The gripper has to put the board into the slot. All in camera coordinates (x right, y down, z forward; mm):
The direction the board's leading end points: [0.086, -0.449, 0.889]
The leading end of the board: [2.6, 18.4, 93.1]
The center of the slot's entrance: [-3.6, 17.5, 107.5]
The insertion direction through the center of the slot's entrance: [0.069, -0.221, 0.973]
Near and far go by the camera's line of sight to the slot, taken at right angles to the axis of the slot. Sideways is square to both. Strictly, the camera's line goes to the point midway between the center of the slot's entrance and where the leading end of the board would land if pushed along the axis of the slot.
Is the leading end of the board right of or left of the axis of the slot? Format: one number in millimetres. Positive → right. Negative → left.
7
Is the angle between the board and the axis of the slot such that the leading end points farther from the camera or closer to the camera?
Closer
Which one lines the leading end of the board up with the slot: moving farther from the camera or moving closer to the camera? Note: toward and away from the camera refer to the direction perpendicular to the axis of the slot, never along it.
Farther
